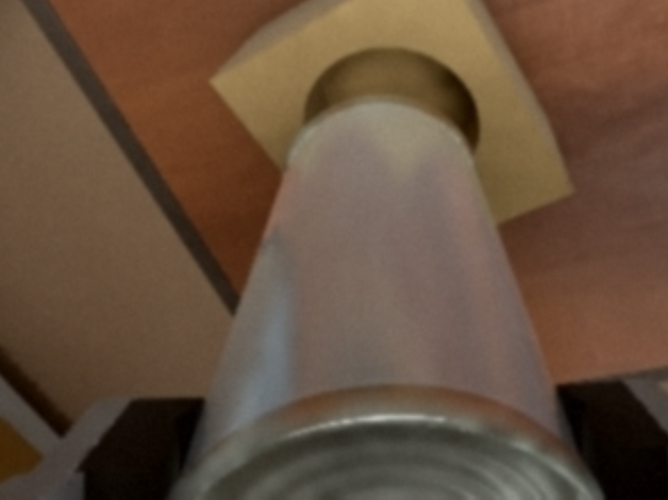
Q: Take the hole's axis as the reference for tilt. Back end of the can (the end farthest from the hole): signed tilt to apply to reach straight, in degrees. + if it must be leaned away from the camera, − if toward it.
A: 8°
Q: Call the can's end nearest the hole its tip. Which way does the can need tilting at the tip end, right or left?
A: Right
